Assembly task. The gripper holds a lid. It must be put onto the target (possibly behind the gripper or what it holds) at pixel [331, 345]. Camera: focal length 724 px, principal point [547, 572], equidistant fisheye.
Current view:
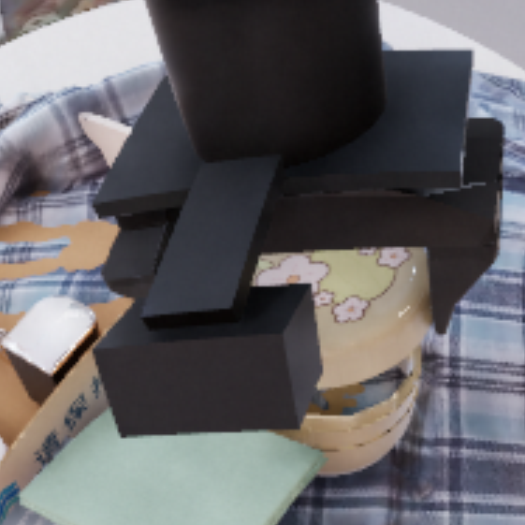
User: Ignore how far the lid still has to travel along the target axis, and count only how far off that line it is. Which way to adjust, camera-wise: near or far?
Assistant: Near.
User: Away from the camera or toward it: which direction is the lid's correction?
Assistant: Toward the camera.
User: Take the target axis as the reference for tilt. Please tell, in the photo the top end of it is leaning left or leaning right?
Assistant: left
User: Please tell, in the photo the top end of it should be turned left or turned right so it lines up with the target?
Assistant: right
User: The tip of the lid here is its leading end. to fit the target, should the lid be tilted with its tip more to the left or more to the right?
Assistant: left
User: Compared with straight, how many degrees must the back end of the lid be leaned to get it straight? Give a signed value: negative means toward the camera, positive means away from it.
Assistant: -5°
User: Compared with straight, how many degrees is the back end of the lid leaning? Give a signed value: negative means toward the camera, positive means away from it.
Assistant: +5°
